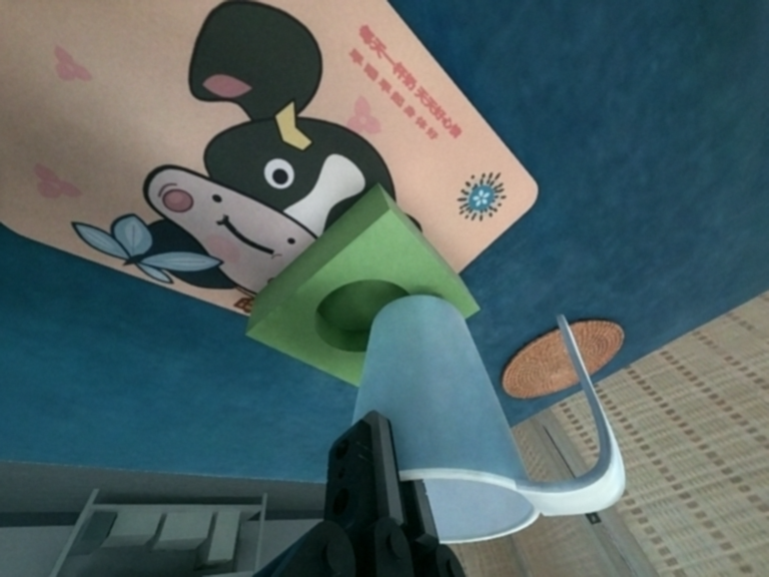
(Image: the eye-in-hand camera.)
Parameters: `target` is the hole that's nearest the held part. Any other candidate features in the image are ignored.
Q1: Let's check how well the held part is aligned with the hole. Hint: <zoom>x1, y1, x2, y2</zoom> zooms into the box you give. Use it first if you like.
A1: <zoom>220, 227, 570, 577</zoom>
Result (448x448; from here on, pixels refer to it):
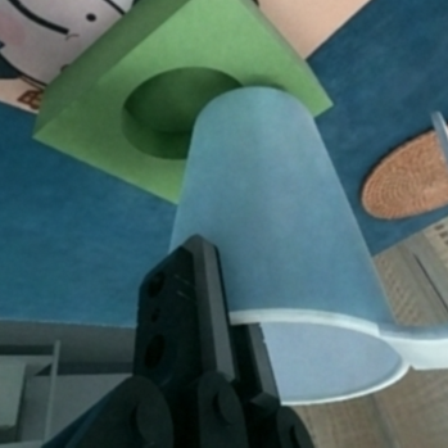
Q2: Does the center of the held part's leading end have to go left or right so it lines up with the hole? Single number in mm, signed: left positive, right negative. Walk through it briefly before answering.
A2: Leading end at [253, 130], hole at [187, 118]
Gap along the axis ≈ 7.1 mm
Pushed straight in, it lands at [249, 120]
Its miss has a component of 59.6 px right
Scale that way ≈ 1.88 px/mm
Offset = 59.6 / 1.88 = 31.7 mm
Answer: 31.7
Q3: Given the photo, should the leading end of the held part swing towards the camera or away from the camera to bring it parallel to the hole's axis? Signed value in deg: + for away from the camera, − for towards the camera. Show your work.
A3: If it were straight, the held part would be seen about 51° from end-on
It's seen about 45° from end-on
Its rear end leans 51 - 45 = 6° towards the camera, so its leading end points away from the camera
Answer: -6
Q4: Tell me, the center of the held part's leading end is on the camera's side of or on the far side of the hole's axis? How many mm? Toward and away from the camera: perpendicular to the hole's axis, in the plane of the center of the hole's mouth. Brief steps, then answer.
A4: Leading end at [253, 130], hole at [187, 118]
Gap along the axis ≈ 7.1 mm
Pushed straight in, it lands at [249, 120]
Its miss has a component of 18.2 px away from the camera
Scale that way ≈ 1.27 px/mm
Offset = 18.2 / 1.27 = 14.3 mm
Answer: far side, 14.3 mm
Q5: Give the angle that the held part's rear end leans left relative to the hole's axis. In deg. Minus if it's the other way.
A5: 11
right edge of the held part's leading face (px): [310, 122]
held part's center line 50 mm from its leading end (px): [261, 214]
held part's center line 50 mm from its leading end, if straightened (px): [284, 217]
